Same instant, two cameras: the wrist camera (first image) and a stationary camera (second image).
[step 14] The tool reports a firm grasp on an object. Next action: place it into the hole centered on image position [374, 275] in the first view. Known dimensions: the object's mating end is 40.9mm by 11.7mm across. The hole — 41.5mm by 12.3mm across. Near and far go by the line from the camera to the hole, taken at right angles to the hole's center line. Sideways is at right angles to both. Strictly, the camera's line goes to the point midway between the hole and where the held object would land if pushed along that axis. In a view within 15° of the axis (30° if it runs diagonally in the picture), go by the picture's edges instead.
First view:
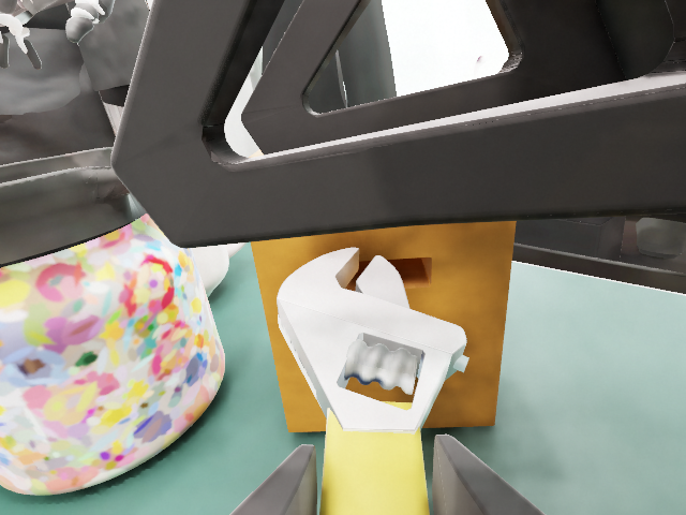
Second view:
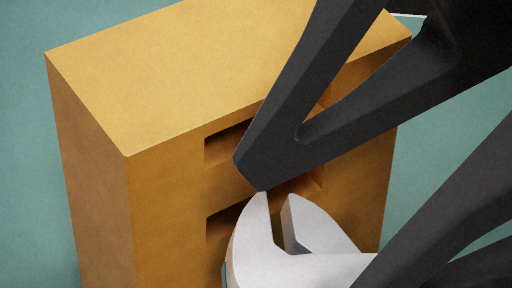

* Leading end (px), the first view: (350, 258)
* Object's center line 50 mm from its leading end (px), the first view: (345, 384)
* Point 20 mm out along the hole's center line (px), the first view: (376, 304)
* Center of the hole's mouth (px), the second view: (265, 203)
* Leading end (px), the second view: (252, 201)
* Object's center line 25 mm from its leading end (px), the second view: (298, 272)
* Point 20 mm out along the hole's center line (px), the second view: (304, 248)
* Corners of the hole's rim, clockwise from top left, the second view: (205, 217), (324, 161), (322, 189), (205, 245)
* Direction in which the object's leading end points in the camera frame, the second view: [-0.51, -0.75, 0.42]
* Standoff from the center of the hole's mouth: 0.005 m
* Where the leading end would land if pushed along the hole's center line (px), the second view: (243, 191)
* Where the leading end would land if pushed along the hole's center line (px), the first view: (350, 252)
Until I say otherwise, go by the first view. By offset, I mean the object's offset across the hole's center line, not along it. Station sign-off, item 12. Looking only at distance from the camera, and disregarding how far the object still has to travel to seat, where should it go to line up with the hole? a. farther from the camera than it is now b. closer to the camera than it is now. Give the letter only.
a
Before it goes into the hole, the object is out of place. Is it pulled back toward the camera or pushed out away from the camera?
Pulled back
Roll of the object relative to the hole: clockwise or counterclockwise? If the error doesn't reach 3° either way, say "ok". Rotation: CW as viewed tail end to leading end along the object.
Clockwise
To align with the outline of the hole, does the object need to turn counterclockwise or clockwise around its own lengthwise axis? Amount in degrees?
Counterclockwise, 6°
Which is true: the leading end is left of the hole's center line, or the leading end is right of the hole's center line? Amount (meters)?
Left, 0.008 m
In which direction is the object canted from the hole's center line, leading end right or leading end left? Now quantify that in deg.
Right, 1°
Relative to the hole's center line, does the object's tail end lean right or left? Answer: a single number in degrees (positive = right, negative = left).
-1
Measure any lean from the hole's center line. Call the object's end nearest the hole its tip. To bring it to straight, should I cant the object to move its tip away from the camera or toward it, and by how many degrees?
Tip away from the camera, 13°
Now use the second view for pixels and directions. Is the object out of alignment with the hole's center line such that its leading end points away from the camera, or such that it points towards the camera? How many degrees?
Towards, 11°
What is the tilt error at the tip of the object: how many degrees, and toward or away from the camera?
11° toward the camera
